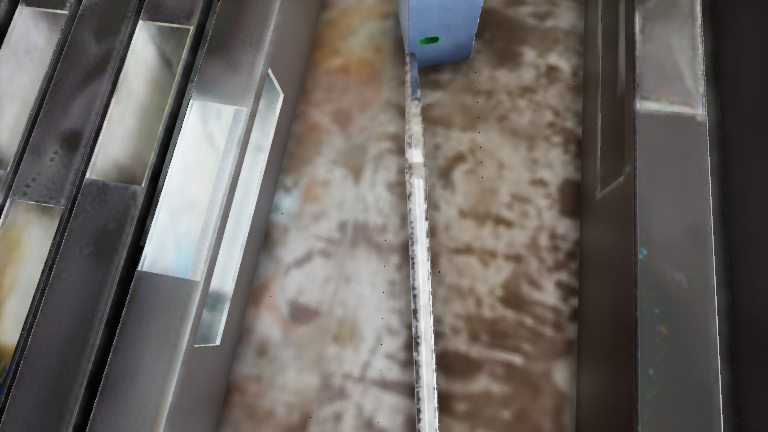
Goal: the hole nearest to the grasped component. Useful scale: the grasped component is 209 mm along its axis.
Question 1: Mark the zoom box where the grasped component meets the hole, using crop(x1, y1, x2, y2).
crop(340, 20, 440, 120)
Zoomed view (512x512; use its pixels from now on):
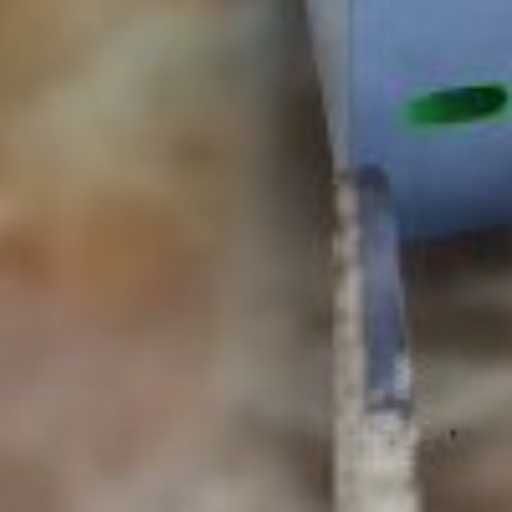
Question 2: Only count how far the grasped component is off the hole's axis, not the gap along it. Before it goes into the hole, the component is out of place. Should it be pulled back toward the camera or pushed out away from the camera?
Pulled back
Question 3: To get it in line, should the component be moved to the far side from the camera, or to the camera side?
To the camera side, 1.1 mm.
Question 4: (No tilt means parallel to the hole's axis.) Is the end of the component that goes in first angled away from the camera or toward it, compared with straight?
away
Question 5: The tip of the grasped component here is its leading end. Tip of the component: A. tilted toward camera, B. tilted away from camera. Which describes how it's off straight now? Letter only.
B
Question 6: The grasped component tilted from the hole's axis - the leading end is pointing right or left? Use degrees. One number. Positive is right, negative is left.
5.7
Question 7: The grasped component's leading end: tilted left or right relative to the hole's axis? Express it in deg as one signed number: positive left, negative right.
-5.7
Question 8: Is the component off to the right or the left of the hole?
It's off to the left.
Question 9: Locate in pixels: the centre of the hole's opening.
(459, 105)
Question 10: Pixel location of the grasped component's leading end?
(363, 168)
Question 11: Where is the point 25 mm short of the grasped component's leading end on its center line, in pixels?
(378, 490)
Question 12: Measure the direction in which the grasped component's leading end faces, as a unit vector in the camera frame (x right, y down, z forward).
[-0.02, -0.94, 0.34]
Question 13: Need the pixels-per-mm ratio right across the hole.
15.2
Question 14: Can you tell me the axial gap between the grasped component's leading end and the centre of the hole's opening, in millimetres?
2.3 mm
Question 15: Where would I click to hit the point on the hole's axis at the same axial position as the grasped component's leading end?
(464, 135)
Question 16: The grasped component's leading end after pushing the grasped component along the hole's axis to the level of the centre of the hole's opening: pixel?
(358, 139)
